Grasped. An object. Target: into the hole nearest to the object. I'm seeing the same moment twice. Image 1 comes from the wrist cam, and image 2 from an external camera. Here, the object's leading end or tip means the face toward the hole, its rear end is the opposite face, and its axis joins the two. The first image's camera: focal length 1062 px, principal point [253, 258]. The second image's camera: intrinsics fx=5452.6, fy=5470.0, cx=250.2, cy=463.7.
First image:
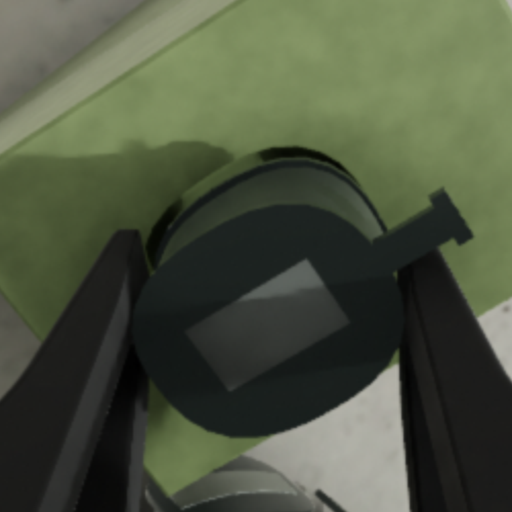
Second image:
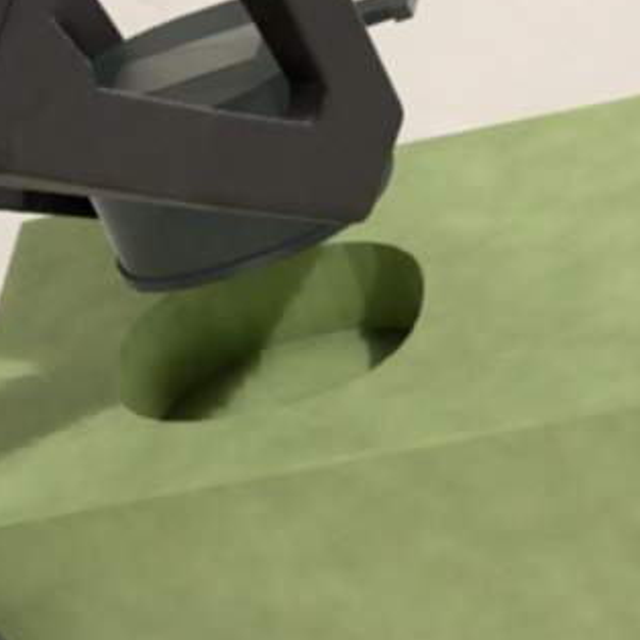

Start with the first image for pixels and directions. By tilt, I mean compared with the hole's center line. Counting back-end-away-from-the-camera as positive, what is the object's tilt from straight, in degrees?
-3.0 degrees

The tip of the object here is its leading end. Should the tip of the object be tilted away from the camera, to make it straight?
No

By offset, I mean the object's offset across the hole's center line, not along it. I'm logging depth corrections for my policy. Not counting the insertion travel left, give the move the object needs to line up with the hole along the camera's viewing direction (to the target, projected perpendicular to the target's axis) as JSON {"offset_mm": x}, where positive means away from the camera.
{"offset_mm": 4.3}

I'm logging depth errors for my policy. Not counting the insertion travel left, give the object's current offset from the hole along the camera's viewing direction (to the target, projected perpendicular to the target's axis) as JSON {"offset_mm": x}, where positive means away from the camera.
{"offset_mm": -4.3}

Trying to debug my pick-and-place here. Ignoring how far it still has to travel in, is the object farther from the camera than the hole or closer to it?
Closer

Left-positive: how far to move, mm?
1.0 mm

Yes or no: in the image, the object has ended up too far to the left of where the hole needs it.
No

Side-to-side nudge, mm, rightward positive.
-1.0 mm

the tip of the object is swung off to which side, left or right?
right
